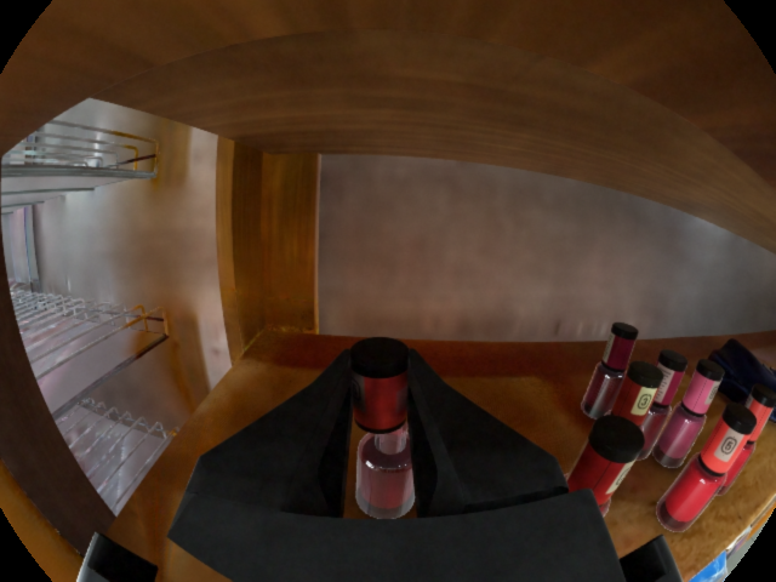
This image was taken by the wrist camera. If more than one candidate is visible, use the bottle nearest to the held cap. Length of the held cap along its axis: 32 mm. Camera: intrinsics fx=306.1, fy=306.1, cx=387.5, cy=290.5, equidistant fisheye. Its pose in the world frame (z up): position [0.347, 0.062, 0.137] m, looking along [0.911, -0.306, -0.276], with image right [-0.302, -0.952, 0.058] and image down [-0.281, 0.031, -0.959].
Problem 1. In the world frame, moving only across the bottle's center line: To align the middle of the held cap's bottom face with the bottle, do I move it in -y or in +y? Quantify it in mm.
4 mm -y
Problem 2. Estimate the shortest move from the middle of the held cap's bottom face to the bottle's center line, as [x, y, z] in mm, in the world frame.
[-3.9, -3.9, 0.0]
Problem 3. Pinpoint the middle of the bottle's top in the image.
(391, 424)
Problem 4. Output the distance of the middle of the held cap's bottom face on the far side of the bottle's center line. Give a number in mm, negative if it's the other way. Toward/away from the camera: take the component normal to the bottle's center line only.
2
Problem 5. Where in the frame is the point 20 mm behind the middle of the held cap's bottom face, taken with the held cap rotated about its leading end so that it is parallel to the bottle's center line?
(382, 375)
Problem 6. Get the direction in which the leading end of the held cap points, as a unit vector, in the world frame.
[0.01, -0.06, -1.00]
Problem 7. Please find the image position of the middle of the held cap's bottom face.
(380, 416)
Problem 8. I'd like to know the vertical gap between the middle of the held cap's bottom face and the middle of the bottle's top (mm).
2
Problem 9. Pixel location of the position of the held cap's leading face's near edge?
(378, 434)
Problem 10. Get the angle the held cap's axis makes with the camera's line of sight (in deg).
49.1
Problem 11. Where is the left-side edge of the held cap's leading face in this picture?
(354, 414)
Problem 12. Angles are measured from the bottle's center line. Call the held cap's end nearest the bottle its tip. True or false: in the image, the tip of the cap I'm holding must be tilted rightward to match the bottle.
False
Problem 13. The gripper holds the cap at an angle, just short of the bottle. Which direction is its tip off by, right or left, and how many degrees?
Right, 3.0 degrees
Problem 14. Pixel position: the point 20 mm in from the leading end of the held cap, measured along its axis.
(379, 376)
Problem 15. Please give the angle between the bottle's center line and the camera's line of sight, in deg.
49.1
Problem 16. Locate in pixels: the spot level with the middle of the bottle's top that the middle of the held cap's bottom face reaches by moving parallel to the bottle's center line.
(380, 420)
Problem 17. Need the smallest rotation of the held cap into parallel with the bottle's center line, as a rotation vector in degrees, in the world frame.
[3, 0, 0]
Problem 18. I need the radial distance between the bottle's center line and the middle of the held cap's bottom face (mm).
6
